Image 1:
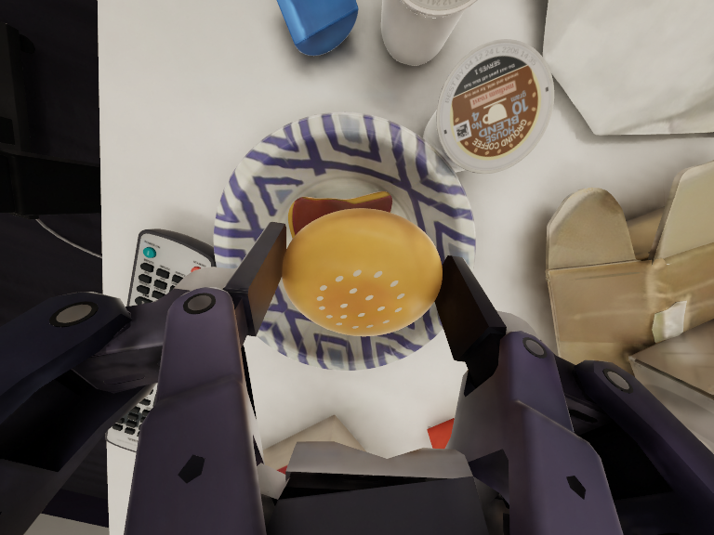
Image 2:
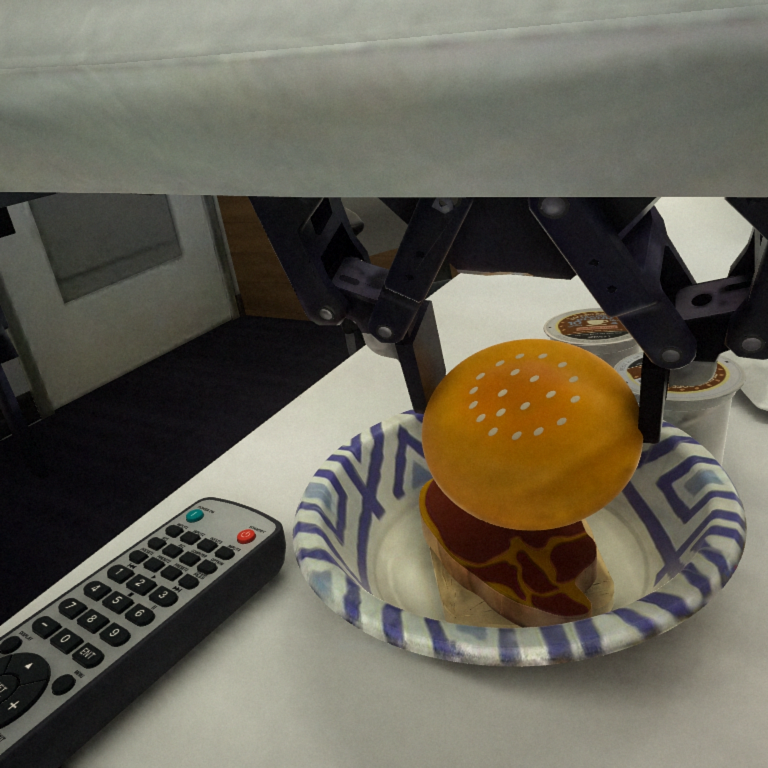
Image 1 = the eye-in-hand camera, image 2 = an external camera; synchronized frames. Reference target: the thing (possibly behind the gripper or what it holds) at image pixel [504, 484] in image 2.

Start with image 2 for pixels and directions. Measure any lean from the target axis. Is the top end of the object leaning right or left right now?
Left
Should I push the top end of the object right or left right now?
Right
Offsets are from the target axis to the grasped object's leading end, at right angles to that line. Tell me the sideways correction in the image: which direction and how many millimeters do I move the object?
Left, 9 mm
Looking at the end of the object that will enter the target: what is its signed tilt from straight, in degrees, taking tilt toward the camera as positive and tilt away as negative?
-25°
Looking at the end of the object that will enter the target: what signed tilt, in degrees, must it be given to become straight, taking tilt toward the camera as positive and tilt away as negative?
25°
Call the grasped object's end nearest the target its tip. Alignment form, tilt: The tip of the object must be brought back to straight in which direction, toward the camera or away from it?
The tip must be brought back 25° toward the camera.
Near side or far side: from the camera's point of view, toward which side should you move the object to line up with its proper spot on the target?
Far side
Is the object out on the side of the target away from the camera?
No
